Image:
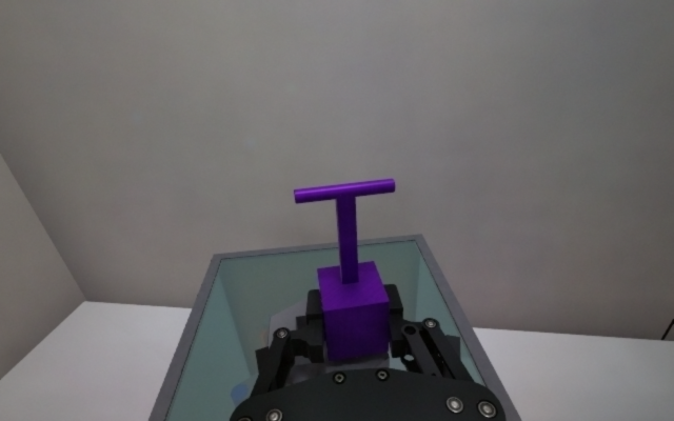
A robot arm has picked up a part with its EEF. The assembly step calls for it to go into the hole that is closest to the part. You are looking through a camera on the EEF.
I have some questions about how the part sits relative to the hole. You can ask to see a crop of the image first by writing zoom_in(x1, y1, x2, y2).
zoom_in(190, 80, 470, 360)
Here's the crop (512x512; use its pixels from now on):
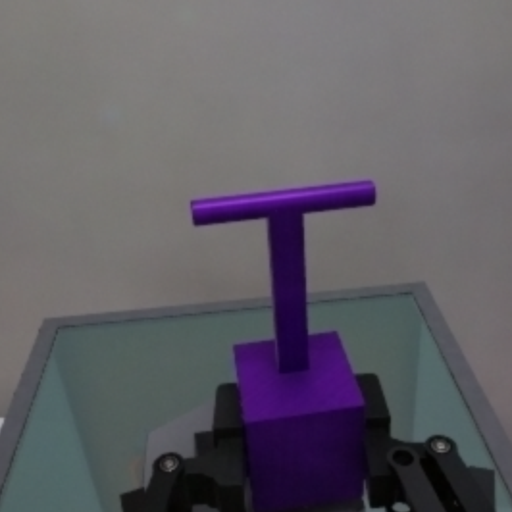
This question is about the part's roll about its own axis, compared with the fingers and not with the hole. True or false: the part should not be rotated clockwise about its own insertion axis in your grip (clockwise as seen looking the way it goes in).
False
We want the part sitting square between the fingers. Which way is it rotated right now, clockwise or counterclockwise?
Right now it's rotated counterclockwise, by 6°.
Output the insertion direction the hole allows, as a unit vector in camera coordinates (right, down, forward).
[0.06, 0.87, 0.50]
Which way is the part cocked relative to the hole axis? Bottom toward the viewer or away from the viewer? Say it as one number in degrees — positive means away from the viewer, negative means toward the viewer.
-1
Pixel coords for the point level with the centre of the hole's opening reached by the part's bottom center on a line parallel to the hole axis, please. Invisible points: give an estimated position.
[299, 473]
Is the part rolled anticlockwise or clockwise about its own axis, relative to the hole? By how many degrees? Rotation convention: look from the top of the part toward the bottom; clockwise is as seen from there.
Anticlockwise, 2°
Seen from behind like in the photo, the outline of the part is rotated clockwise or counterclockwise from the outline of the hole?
counterclockwise
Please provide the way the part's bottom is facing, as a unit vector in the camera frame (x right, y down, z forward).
[0.06, 0.87, 0.49]
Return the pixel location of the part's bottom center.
[299, 462]
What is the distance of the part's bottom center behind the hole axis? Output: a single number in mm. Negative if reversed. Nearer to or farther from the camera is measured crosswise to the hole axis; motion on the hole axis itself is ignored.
-4.0
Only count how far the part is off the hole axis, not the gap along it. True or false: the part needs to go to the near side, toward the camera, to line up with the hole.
False
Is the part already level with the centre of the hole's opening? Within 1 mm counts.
No
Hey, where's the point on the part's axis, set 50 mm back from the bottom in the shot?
[291, 323]
